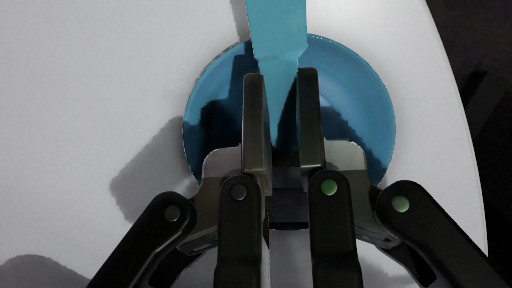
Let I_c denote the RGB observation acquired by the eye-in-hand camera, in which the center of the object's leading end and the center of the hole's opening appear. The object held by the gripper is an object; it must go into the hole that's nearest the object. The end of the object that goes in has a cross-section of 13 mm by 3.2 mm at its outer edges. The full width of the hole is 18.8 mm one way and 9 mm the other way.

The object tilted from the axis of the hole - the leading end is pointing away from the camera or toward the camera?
away
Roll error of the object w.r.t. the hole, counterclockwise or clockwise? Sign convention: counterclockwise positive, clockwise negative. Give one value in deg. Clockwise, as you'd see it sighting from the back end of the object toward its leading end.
-1
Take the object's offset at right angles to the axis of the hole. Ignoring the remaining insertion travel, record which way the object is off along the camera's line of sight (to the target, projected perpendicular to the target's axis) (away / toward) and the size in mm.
Away, 3.2 mm
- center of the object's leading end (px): [288, 149]
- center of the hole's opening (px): [288, 158]
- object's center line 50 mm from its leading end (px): [278, 66]
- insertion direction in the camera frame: [0.14, 0.61, 0.78]
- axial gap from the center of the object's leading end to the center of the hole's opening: 1.9 mm
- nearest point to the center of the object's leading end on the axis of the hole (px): [288, 155]
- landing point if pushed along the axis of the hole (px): [288, 152]
